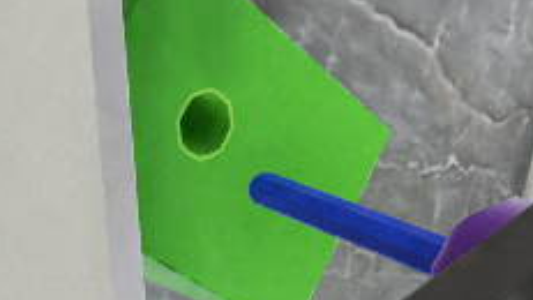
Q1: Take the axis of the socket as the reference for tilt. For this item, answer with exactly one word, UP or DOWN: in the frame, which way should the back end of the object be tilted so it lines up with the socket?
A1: UP
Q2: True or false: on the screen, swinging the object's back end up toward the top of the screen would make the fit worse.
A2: False
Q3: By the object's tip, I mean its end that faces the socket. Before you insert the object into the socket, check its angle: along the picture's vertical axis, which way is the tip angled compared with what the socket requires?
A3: Up
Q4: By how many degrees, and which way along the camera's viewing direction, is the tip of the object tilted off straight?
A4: 8° away from the camera
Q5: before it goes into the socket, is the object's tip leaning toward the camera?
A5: no
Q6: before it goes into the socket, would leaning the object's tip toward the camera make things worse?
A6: no
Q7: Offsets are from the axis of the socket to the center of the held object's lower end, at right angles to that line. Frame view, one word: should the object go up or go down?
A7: up
